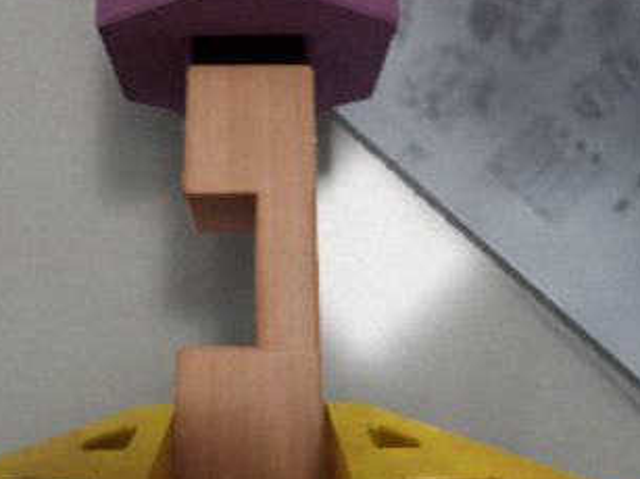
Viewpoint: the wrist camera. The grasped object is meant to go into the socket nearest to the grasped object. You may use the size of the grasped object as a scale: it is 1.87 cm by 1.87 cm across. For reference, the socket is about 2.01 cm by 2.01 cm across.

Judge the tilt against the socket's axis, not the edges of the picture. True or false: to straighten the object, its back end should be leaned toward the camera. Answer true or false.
false
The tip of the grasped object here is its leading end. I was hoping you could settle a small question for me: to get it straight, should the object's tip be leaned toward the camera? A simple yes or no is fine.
Yes
